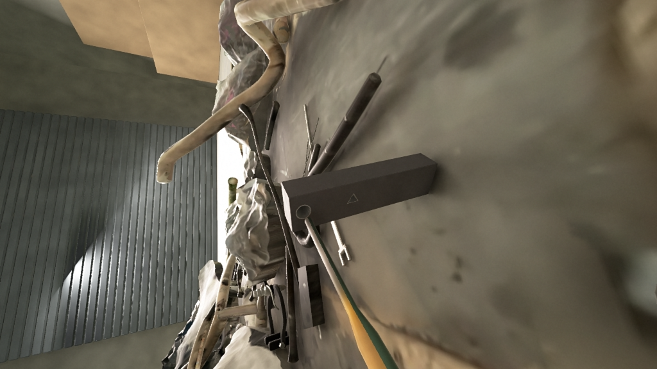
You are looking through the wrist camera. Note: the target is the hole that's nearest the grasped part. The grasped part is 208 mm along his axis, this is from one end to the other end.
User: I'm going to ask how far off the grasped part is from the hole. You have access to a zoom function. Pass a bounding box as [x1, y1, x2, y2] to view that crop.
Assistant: [260, 180, 360, 280]
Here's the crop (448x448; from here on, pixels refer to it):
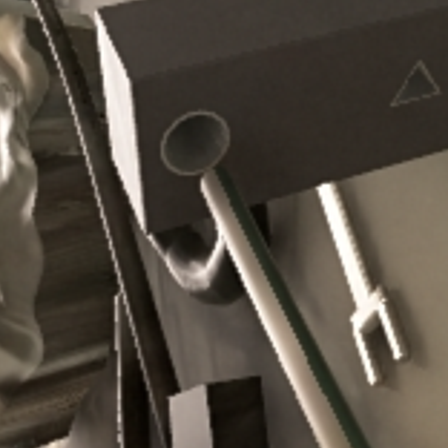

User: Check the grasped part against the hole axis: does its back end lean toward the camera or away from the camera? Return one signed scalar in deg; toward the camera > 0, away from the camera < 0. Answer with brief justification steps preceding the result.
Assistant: If it were straight, the grasped part would be seen about 45° from end-on
It's seen about 45° from end-on
Its back end leans 45 - 45 = 0°
Final answer: 0

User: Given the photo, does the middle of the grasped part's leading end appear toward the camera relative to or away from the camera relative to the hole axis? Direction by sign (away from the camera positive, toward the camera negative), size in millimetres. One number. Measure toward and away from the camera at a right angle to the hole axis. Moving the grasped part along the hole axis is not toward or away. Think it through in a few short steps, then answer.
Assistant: Leading end at [214, 179], hole at [195, 143]
Gap along the axis ≈ 2.5 mm
Pushed straight in, it lands at [208, 166]
Its miss has a component of 26.0 px away from the camera
Scale that way ≈ 5.93 px/mm
Offset = 26.0 / 5.93 = 4.4 mm
Final answer: +4.4

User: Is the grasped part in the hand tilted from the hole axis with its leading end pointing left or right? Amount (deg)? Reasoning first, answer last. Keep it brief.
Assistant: Leading end at [214, 179]
30 mm back along its center line: [313, 366]
If it were straight, that would be at [311, 367]
The difference has a component of 1.6 px right
At about 10.07 px/mm, that's 1.6 / 10.07 = 0.2 mm
Its back end leans asin(0.2 / 30) = 0° that way
Final answer: 0°

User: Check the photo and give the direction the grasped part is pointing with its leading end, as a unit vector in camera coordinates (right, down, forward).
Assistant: [-0.40, -0.51, 0.76]

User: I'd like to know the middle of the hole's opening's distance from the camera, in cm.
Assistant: 12.9 cm
